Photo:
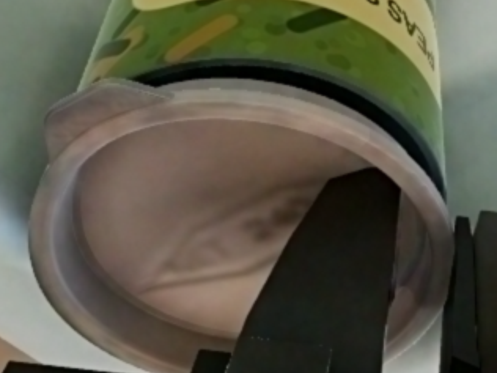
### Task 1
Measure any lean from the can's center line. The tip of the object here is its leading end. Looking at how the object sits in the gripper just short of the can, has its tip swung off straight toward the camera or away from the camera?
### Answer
Its tip has swung 2° away from the camera.

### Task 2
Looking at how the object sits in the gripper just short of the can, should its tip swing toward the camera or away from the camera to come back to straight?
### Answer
Its tip should swing 2° toward the camera.

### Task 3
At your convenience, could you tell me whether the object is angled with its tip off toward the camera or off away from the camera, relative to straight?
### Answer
Away
